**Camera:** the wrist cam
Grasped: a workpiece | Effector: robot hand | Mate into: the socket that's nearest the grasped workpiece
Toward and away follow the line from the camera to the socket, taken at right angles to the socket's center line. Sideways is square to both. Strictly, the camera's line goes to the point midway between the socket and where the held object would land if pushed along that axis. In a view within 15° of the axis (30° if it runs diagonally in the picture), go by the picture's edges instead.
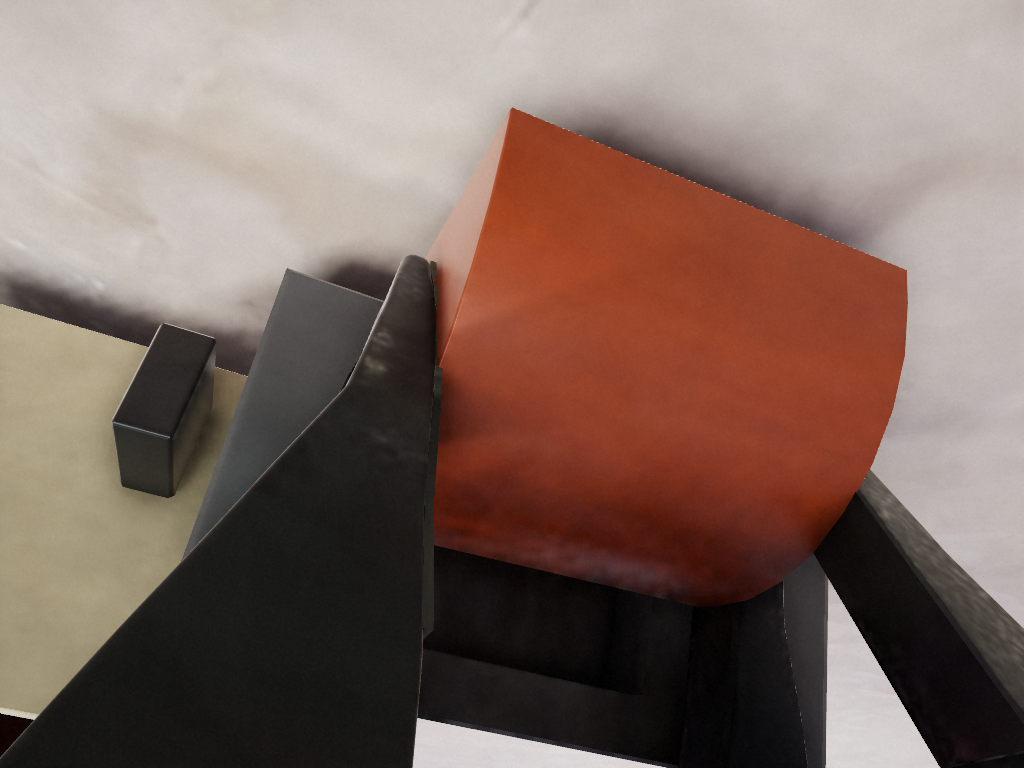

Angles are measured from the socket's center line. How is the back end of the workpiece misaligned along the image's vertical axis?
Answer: Tilted down
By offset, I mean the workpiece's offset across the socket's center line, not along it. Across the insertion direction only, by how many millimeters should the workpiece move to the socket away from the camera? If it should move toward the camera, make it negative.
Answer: -11 mm
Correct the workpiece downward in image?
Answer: Yes
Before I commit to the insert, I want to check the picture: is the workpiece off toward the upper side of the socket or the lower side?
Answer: It's off toward the upper side in the picture.
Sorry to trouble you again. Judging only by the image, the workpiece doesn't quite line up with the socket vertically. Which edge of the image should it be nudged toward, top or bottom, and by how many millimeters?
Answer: Bottom, 6 mm
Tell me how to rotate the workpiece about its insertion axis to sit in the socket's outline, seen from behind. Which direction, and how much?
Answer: Clockwise, 2 degrees
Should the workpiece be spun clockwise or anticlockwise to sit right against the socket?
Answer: clockwise
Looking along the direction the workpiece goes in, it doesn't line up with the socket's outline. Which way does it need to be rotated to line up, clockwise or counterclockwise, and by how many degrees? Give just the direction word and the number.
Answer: clockwise 2
